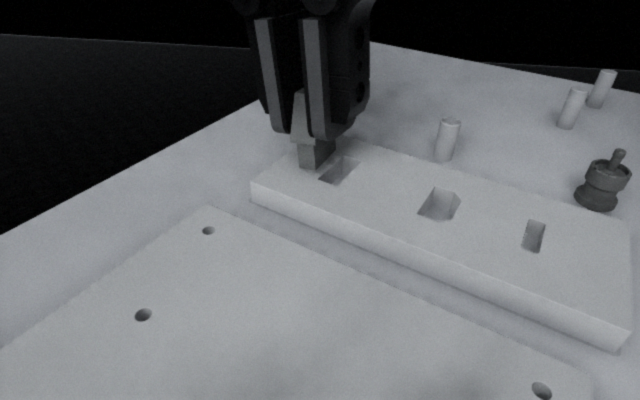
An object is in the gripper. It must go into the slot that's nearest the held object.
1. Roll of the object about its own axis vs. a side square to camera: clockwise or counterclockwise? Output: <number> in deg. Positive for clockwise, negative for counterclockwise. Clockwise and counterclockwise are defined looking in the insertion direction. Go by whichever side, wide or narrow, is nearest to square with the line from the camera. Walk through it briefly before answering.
Across its leading end, its midline runs from (310, 157) to (326, 159)
Square to the camera, that would run from (309, 159) to (327, 157)
So it's rolled about 27° clockwise
So: 27
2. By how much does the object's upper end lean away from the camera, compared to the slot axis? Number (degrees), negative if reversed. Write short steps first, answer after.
If it were straight, the object would be seen about 59° from end-on
It's seen about 65° from end-on
Its upper end leans 65 - 59 = 6° farther from the camera, so its leading end points closer to the camera
So: 6
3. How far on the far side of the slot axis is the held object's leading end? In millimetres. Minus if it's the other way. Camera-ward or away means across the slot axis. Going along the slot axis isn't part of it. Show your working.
Leading end at (318, 158), slot at (340, 169)
Gap along the axis ≈ 1.6 mm
Pushed straight in, it lands at (318, 162)
Its miss has a component of 6.1 px farther from the camera
Scale that way ≈ 1.45 px/mm
Offset = 6.1 / 1.45 = 4.2 mm
So: 4.2
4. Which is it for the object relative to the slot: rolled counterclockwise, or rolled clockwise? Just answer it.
counterclockwise
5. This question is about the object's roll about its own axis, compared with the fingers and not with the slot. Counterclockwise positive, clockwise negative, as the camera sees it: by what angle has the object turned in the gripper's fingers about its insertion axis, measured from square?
6°
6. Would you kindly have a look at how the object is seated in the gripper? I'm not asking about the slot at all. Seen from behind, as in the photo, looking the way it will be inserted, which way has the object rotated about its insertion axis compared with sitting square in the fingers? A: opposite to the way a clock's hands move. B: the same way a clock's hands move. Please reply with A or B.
A
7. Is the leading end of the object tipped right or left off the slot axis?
right
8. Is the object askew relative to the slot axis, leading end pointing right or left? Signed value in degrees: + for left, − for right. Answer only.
-6
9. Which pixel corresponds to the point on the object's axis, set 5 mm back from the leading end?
(317, 146)
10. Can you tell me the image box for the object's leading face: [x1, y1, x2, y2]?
[299, 147, 336, 170]
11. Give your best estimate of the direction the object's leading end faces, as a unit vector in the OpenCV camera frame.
[0.07, 0.85, 0.52]
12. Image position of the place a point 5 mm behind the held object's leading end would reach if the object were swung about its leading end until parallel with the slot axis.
(318, 146)
